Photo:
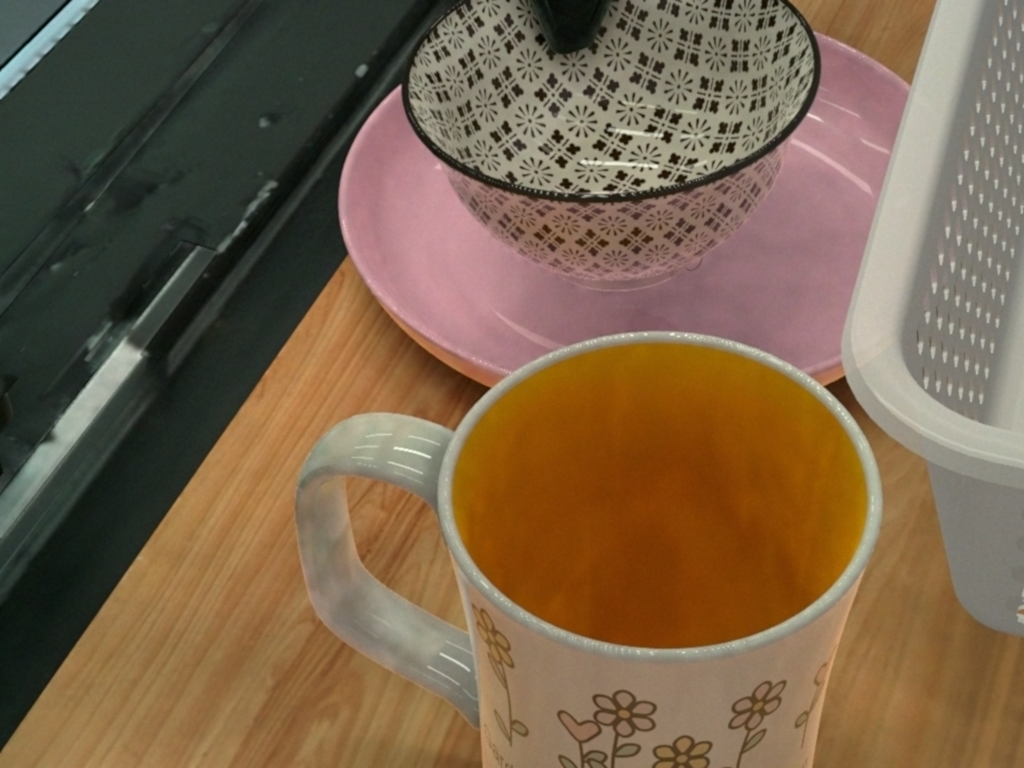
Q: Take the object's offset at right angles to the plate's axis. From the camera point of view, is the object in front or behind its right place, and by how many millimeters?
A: In front, 33.7 mm
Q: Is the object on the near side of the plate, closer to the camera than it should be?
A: Yes
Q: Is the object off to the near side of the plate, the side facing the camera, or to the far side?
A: near
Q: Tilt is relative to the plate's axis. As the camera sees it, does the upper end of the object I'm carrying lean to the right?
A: No
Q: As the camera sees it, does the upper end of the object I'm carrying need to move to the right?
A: Yes
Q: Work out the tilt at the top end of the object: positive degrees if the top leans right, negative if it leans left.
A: -3°
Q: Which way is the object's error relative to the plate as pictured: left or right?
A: Left
